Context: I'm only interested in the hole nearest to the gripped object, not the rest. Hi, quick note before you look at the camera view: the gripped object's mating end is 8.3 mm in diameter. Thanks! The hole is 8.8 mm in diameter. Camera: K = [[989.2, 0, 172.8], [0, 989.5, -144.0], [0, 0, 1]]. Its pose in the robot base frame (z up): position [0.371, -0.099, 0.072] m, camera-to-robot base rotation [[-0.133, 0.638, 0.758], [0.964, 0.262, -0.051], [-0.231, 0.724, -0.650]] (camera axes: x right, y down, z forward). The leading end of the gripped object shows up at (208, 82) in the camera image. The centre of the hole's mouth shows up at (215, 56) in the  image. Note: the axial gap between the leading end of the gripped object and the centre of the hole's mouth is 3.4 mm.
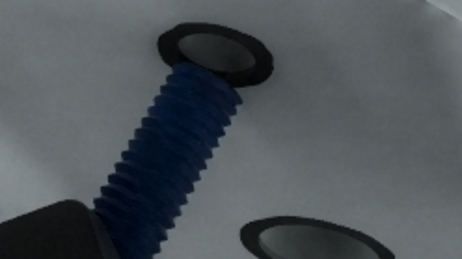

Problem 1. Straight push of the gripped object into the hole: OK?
Not yet. Swing the gripped object's rear end 17° right and 13° to the near side, pivoting on its leading end. Move the gripped object 1 mm to the far side. Then slide it straight in.

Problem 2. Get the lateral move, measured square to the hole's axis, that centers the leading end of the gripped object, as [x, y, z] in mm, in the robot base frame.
[0.5, 0.1, 0.0]

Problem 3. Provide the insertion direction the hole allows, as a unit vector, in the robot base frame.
[0.00, 0.00, -1.00]

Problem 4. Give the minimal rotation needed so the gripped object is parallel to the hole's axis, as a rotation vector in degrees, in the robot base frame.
[-16, -14, 0]

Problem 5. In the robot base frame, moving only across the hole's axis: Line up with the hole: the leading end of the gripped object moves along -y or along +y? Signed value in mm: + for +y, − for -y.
0

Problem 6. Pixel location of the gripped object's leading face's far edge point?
(208, 93)

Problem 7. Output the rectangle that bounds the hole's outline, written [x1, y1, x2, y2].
[176, 33, 255, 79]

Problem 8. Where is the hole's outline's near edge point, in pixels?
(220, 35)

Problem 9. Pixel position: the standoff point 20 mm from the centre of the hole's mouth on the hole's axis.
(172, 237)

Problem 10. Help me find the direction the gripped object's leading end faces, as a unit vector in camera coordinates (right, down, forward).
[0.51, -0.75, 0.42]

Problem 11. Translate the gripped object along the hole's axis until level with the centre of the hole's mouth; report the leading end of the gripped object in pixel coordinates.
(215, 54)
